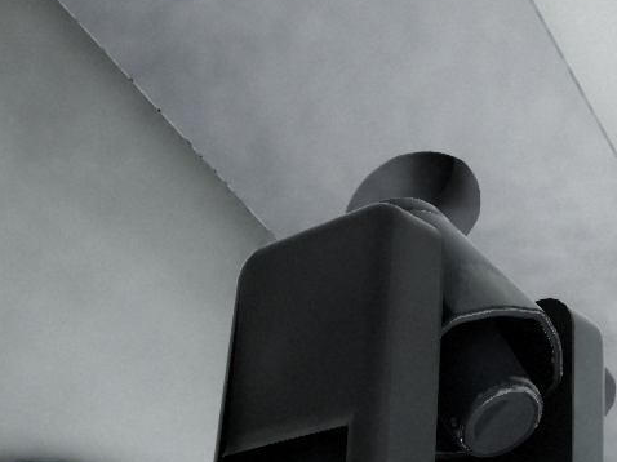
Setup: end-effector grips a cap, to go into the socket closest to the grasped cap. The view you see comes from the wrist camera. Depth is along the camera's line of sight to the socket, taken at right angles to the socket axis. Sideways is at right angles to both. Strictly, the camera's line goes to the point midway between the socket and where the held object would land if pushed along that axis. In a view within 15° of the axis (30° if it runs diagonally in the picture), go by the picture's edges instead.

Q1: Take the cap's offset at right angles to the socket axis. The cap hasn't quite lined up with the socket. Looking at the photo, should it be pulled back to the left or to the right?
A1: It should be pulled back to the right.
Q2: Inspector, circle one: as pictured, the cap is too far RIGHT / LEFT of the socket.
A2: Left
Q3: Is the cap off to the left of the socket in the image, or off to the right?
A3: It's off to the left.
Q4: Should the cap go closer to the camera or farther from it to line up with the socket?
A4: Farther
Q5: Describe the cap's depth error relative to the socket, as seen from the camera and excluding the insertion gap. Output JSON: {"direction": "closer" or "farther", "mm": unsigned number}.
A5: {"direction": "closer", "mm": 12.0}
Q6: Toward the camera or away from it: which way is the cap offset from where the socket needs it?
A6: Toward
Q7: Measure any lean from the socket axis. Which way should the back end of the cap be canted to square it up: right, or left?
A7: It should be canted left.
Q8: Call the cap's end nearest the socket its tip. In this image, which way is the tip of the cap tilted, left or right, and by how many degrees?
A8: Left, 5 degrees
